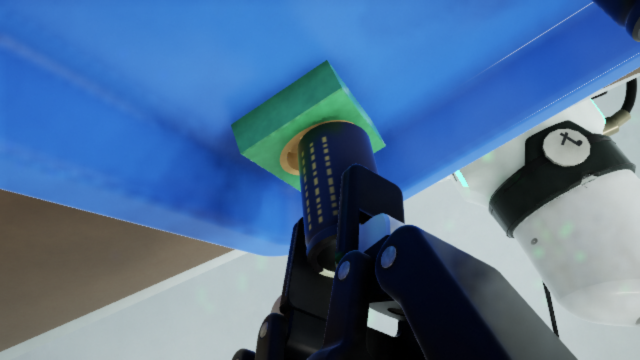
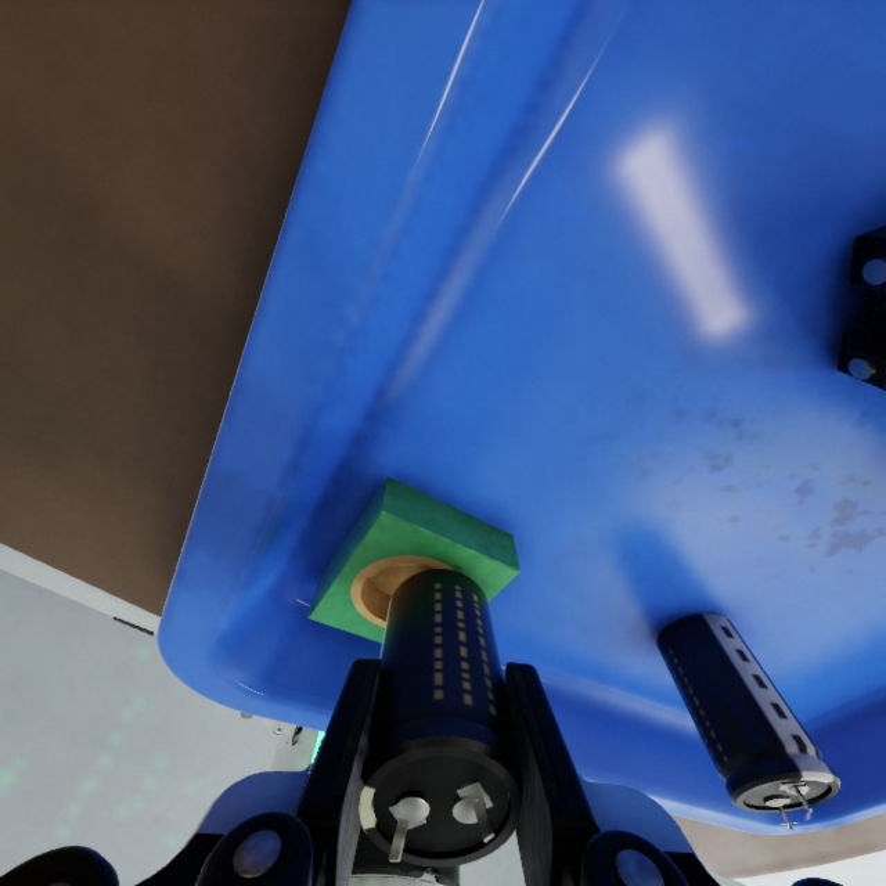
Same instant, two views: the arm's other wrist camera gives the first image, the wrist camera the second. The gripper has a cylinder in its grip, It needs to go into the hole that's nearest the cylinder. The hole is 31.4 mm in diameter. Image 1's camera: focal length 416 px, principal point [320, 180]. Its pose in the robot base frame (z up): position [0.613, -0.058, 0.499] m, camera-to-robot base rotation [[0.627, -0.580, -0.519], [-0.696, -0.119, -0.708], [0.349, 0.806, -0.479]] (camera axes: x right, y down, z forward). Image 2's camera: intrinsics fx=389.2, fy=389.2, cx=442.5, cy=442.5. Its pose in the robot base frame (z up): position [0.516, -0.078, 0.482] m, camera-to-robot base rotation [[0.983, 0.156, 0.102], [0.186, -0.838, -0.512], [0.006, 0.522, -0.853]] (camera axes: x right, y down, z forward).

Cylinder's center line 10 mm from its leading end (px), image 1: [336, 165]
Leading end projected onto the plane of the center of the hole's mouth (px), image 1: [328, 135]
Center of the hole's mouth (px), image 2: [410, 596]
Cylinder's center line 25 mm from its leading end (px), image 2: [439, 680]

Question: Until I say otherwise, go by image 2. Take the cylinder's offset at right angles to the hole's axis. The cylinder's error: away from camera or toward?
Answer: Toward the camera.

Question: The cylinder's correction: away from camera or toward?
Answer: Away from the camera.

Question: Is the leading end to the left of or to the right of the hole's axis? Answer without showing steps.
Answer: Right

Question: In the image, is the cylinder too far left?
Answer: No
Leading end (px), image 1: [333, 147]
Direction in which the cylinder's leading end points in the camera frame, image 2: [-0.02, -0.24, 0.97]
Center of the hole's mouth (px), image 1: [320, 149]
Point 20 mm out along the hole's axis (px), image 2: [405, 658]
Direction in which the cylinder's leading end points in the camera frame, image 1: [-0.10, -0.76, 0.64]

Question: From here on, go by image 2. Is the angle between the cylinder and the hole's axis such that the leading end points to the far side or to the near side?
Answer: Far side
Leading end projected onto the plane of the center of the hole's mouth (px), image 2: [438, 592]
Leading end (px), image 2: [438, 611]
